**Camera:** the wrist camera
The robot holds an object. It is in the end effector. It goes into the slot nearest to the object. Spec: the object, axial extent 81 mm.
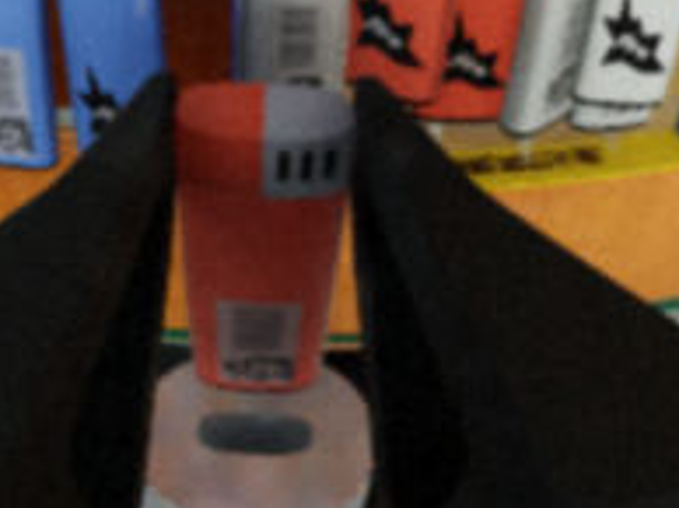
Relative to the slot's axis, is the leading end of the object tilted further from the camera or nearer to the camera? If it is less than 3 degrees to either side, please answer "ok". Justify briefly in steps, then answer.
If it were straight, the object would be seen about 36° from end-on
It's seen about 25° from end-on
Its back end leans 36 - 25 = 11° nearer to the camera, so its leading end points further from the camera
So: further
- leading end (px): (256, 369)
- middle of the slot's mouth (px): (255, 433)
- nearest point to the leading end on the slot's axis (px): (257, 365)
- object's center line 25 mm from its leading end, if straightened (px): (259, 294)
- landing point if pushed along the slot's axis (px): (254, 437)
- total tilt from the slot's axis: 11 degrees
